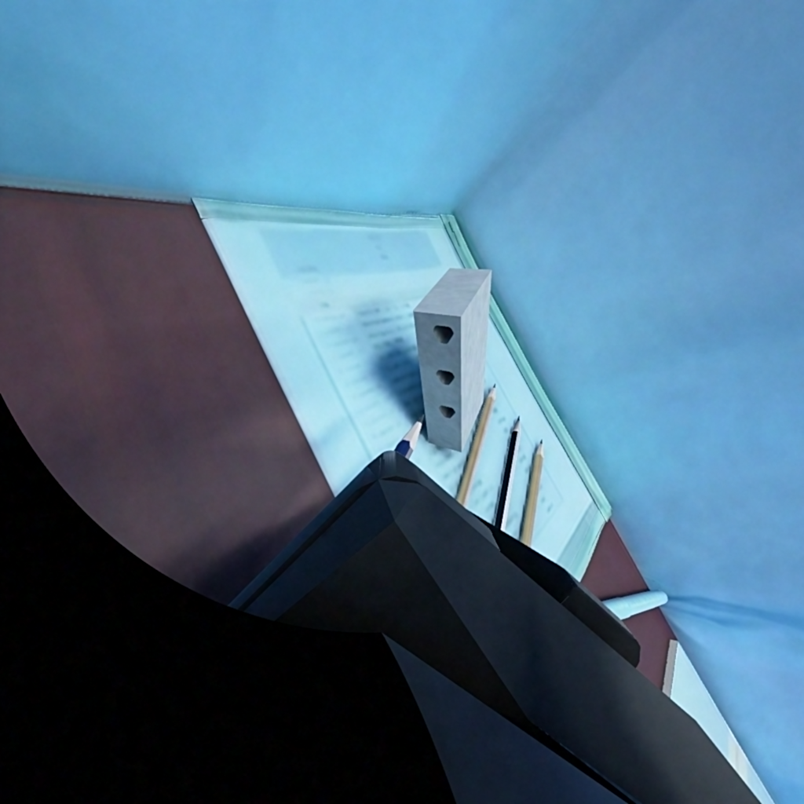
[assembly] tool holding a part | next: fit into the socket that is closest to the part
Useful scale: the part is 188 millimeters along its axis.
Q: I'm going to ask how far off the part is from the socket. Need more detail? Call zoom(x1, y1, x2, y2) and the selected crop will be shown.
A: zoom(370, 340, 500, 470)
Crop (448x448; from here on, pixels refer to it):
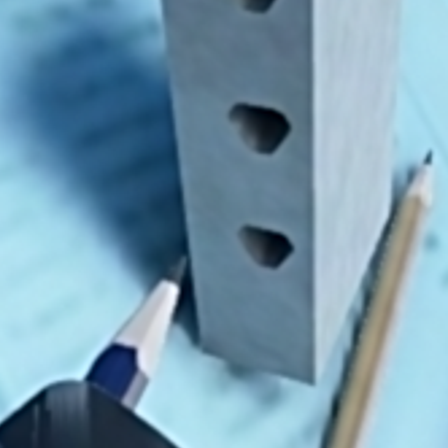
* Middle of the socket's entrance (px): [259, 127]
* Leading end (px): [185, 256]
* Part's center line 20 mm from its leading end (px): [123, 371]
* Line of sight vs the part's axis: 49°

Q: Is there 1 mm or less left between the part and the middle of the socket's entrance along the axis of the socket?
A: No
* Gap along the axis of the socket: 29 mm
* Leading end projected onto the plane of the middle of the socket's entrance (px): [263, 120]

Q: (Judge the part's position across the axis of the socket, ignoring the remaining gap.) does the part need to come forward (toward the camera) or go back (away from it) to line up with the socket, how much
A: back, 2 mm

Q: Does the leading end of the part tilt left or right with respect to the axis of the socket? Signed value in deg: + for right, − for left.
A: -1
